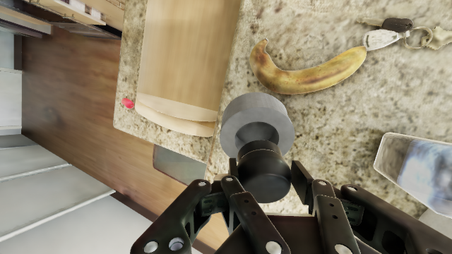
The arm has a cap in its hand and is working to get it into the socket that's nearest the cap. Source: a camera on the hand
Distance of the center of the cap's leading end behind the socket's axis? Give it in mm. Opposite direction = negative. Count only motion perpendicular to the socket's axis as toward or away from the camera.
-5
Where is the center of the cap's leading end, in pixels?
(259, 156)
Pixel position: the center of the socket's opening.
(256, 140)
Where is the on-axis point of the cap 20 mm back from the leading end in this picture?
(261, 170)
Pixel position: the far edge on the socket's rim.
(258, 156)
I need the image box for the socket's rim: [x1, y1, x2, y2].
[234, 121, 279, 156]
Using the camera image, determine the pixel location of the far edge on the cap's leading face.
(261, 171)
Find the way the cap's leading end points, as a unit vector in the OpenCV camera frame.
[0.04, -0.55, 0.84]
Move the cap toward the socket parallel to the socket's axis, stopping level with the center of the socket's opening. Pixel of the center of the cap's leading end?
(256, 137)
